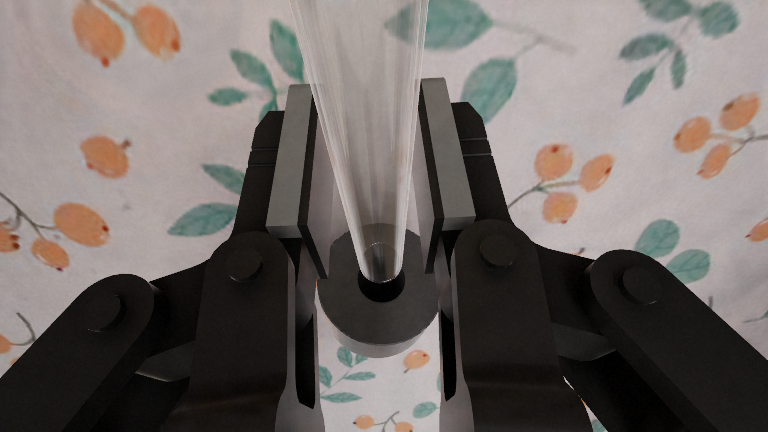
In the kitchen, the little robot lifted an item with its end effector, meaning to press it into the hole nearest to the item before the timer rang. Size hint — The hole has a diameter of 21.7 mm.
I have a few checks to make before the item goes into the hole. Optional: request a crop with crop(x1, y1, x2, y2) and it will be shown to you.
crop(270, 120, 480, 330)
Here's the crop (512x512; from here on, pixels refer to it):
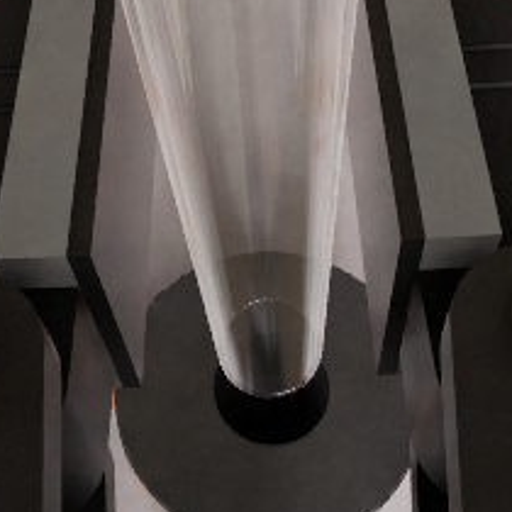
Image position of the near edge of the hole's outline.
(262, 444)
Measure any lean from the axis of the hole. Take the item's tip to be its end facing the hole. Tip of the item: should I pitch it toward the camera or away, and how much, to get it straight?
Toward, 5°
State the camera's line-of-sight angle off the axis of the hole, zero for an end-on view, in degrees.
19 deg
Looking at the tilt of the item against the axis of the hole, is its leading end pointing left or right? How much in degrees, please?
right, 4 deg
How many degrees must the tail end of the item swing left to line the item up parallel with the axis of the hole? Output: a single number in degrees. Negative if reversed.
-4
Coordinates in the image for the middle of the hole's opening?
(271, 387)
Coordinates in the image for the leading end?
(269, 347)
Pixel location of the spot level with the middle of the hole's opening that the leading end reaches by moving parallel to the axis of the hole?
(269, 350)
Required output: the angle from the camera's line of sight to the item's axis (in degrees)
17 deg
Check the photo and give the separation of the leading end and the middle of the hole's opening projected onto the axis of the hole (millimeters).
1.6 mm
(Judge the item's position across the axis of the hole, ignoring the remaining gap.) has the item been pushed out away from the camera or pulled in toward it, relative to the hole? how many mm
pushed out away from the camera, 7.2 mm
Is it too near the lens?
No
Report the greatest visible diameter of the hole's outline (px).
117 px
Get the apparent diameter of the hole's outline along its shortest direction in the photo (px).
111 px
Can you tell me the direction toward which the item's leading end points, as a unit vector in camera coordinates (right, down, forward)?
[0.02, 0.41, 0.91]
